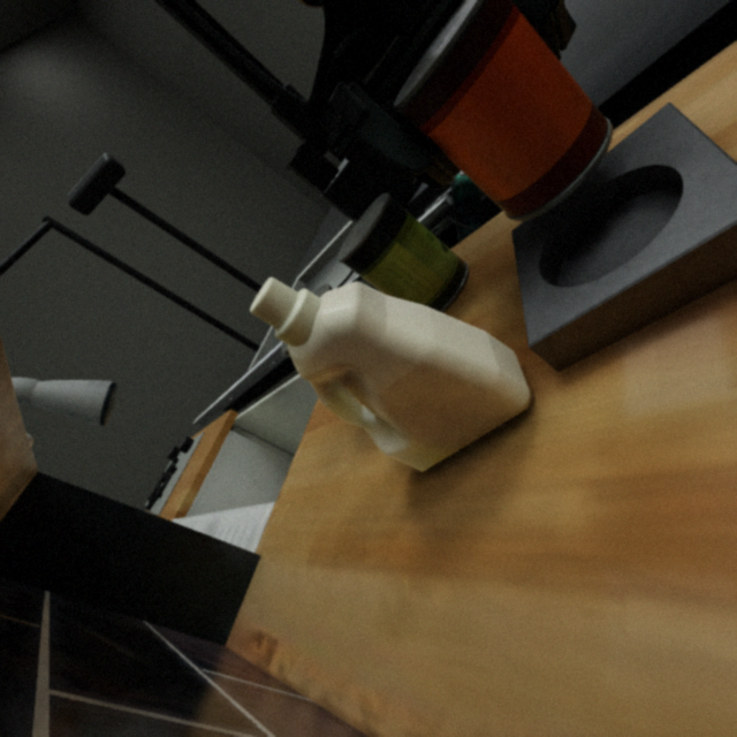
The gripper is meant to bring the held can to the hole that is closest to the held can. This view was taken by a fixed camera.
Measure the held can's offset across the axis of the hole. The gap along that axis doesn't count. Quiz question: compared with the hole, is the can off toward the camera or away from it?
Away from it
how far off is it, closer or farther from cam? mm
farther, 30.5 mm
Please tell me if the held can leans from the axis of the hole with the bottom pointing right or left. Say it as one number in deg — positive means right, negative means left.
0
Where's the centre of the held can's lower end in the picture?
(555, 173)
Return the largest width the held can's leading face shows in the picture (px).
139 px
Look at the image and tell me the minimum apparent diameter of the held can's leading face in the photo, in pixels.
48 px
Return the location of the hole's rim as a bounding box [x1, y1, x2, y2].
[539, 165, 682, 287]
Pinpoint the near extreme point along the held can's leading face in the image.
(573, 192)
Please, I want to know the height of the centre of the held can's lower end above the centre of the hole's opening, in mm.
12.2 mm
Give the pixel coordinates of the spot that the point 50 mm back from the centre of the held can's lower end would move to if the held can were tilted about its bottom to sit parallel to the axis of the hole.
(461, 69)
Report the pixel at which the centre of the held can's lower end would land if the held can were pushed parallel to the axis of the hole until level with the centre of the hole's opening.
(575, 194)
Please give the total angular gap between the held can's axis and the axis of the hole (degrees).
1°
